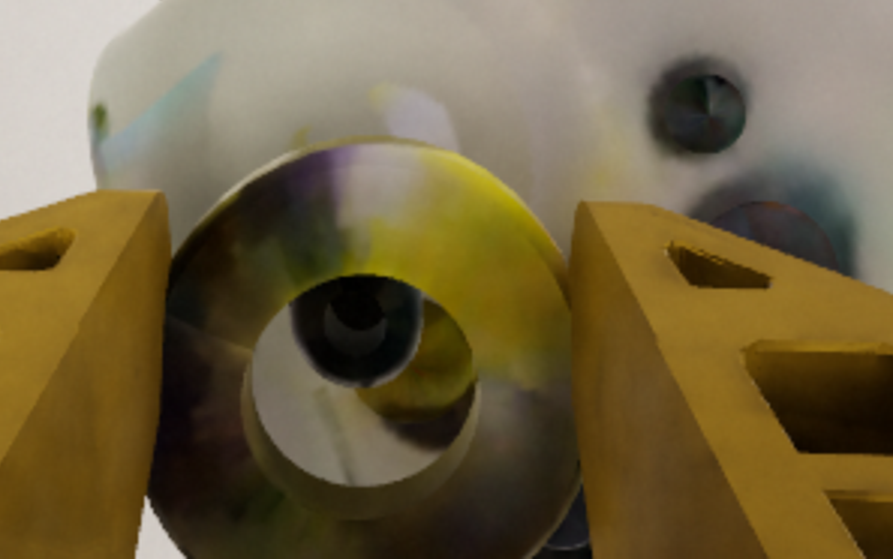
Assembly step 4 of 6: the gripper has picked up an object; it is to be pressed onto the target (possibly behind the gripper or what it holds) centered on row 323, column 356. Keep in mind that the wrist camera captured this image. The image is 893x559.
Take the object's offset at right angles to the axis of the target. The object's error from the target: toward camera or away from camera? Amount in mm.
Away from camera, 2 mm.
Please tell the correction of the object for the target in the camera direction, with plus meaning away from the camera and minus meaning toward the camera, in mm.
-2 mm
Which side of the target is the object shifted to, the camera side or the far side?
The far side, 2 mm.
